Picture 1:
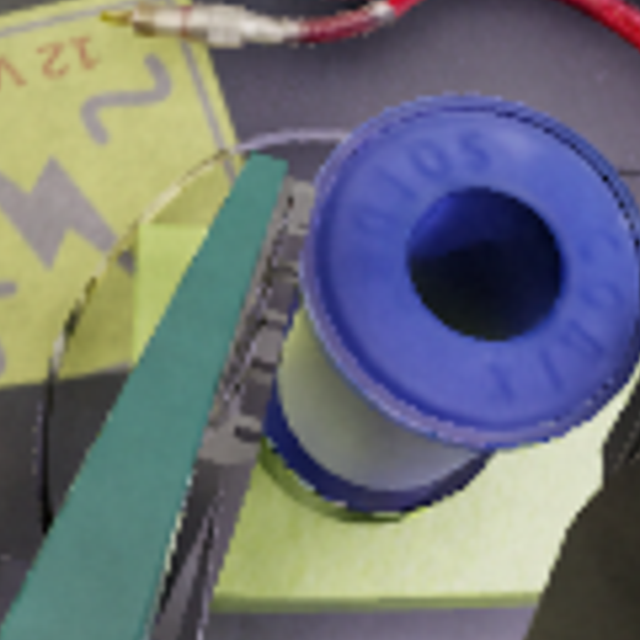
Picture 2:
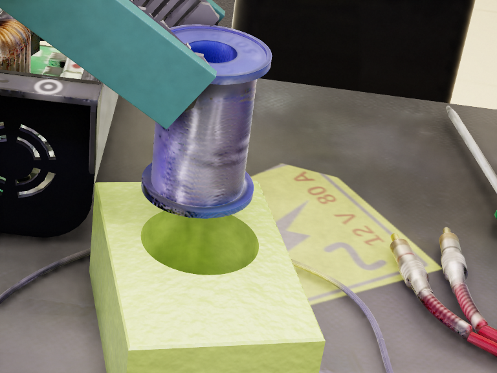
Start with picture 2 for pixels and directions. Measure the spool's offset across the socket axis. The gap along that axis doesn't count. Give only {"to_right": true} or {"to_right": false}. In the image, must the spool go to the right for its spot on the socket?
{"to_right": true}

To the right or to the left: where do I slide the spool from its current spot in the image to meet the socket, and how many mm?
To the right, 3 mm

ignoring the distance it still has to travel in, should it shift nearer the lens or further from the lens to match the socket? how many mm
nearer the lens, 1 mm

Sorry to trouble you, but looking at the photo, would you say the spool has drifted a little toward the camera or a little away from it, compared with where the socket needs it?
away

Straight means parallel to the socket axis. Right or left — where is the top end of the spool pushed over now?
It is pushed over to the left.

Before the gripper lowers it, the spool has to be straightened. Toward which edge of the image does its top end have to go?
Right
